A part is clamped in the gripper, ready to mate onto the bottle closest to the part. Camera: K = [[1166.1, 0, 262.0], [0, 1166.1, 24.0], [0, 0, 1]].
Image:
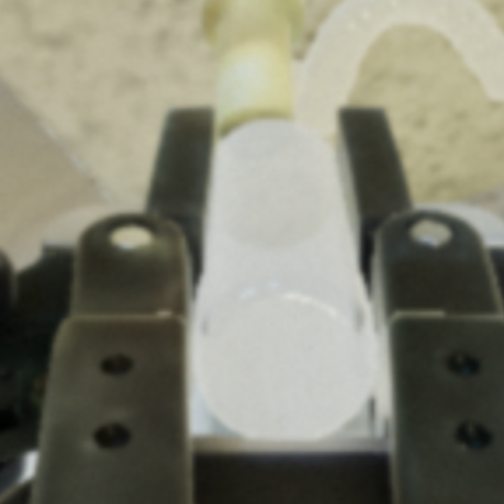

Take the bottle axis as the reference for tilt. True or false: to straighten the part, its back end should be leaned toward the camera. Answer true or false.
false

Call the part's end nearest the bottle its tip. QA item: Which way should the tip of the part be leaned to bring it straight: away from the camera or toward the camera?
The tip should be leaned 25° toward the camera.

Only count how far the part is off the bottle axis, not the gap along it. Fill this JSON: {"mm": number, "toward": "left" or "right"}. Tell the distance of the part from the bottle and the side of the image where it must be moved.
{"mm": 2.3, "toward": "left"}

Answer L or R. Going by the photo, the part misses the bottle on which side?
R

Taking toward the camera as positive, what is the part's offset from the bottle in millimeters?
-5.4 mm

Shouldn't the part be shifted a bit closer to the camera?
Yes
